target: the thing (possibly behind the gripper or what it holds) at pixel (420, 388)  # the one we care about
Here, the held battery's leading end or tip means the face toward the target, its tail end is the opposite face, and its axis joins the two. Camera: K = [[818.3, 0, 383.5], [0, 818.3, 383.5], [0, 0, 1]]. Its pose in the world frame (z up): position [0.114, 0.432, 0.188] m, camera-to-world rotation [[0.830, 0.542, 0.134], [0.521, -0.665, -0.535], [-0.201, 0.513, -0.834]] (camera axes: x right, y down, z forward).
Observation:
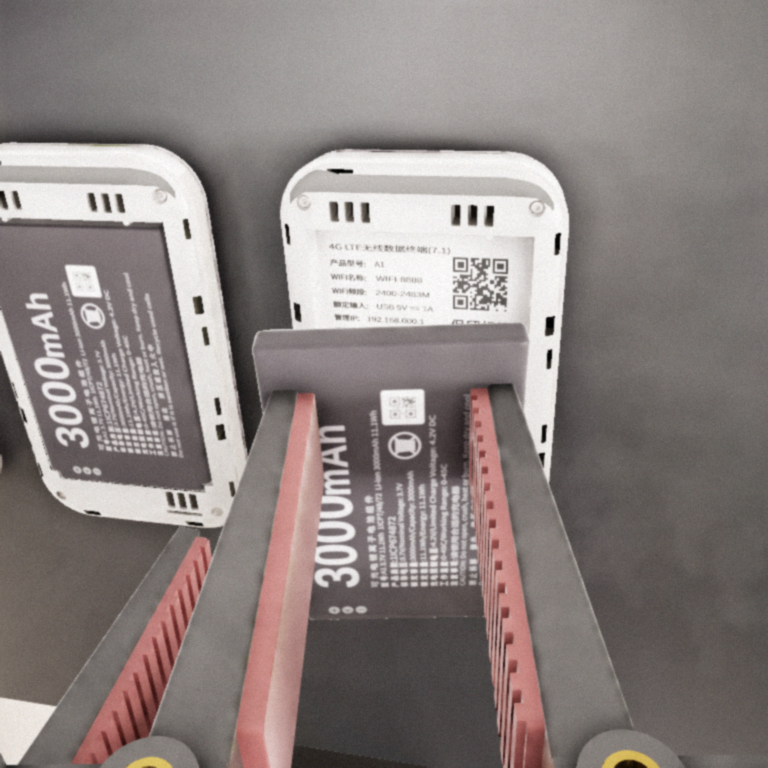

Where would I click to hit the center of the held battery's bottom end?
[396, 478]
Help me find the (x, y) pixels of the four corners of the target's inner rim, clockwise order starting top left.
[304, 226], [536, 234], [520, 525], [331, 506]
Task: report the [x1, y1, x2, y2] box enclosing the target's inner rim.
[304, 226, 536, 525]
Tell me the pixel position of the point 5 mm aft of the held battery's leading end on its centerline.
[397, 495]
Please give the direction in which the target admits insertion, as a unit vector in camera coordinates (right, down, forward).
[0.20, -0.51, 0.83]
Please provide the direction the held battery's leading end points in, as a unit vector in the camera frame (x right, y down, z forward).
[0.01, -0.61, 0.80]
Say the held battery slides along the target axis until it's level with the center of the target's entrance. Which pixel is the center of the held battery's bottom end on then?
[421, 398]
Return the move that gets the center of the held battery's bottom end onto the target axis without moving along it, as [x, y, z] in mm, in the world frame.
[-1.7, 2.2, 0.0]
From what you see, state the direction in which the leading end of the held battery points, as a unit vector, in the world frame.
[-0.22, -0.02, -0.98]
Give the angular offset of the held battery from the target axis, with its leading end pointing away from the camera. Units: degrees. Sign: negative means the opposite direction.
-3.1
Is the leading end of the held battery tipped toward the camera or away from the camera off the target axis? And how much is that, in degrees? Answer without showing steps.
Toward, 3.1 deg
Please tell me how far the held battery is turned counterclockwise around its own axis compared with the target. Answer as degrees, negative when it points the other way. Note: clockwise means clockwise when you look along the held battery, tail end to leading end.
-0.7
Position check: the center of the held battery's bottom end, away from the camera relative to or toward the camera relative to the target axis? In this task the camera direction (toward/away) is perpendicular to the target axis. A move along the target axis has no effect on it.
Away
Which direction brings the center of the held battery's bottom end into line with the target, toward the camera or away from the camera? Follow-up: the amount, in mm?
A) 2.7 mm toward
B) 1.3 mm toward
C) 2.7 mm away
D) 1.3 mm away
A
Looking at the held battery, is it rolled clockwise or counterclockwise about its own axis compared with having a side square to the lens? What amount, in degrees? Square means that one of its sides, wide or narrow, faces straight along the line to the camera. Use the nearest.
Counterclockwise, 1.4 deg
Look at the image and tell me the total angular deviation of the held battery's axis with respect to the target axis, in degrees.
12.6 deg
